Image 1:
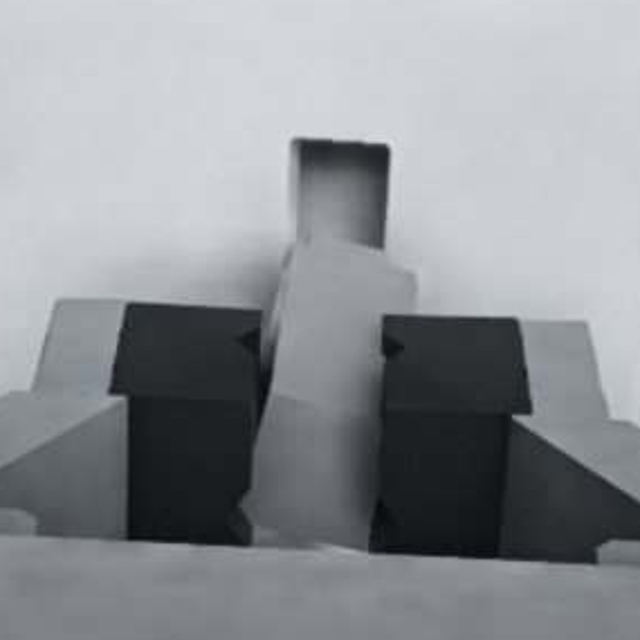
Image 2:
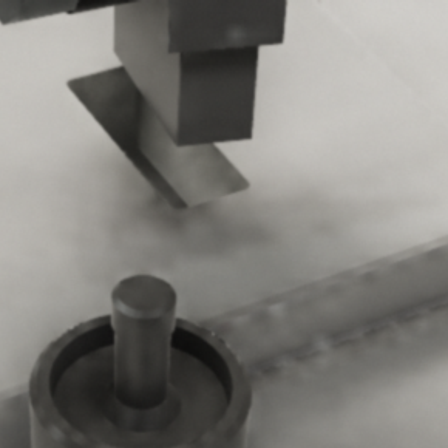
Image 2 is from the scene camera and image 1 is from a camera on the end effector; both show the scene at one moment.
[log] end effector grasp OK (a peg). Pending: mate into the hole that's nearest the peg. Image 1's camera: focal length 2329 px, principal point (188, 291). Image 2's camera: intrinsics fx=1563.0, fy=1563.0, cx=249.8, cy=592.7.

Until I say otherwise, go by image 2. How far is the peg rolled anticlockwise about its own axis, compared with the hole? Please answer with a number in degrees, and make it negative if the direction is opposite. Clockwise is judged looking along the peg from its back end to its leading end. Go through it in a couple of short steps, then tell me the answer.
Across its leading end, its midline runs from (143, 96) to (216, 89)
Matched to the hole, that would run from (146, 100) to (212, 86)
So it's rolled about 12° clockwise
Answer: -12

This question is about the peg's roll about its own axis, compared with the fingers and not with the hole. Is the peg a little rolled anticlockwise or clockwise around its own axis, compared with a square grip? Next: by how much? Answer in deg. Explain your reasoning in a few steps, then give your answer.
Across its leading end, its midline runs from (143, 96) to (216, 89)
Square in the fingers, that would run from (146, 100) to (212, 86)
So it's rolled about 12° clockwise
Answer: 12 degrees clockwise

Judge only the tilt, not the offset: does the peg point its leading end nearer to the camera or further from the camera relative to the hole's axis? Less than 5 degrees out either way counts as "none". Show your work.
If it were straight, the peg would be seen about 56° from end-on
It's seen about 65° from end-on
Its back end leans 65 - 56 = 9° further from the camera, so its leading end points nearer to the camera
Answer: nearer

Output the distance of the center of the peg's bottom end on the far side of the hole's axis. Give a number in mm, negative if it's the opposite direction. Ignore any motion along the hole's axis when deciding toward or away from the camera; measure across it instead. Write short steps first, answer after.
Image 2: leading end at (180, 93), hole at (156, 132)
Image 1: leading end at (319, 350), hole at (333, 262)
Let g be the gap along the axis, d the offset away from image 2's camera, and s the offset to the right in image 2
s ≈ 1.9 mm
In image 2 it looks 3.3 mm out along the axis: 0.81 g + 0.58 d = 3.3
In image 1 it looks 6.9 mm out along the axis: 0.42 g - 0.84 d + 0.35 s = 6.9
Solving: g = 6.9 mm, d = -4.0 mm
Answer: -4.0
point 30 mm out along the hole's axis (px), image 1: (296, 443)
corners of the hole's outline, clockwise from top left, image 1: (289, 137), (391, 145), (376, 382), (279, 374)
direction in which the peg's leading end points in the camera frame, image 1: [0.06, -0.30, 0.95]
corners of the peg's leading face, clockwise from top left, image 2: (113, 50), (183, 44), (252, 138), (176, 146)
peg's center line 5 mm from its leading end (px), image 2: (182, 35)
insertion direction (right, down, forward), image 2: [-0.08, 0.61, 0.79]
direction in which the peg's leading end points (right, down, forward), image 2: [-0.07, 0.73, 0.68]
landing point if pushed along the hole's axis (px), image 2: (176, 160)
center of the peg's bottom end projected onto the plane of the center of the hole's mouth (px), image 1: (326, 312)
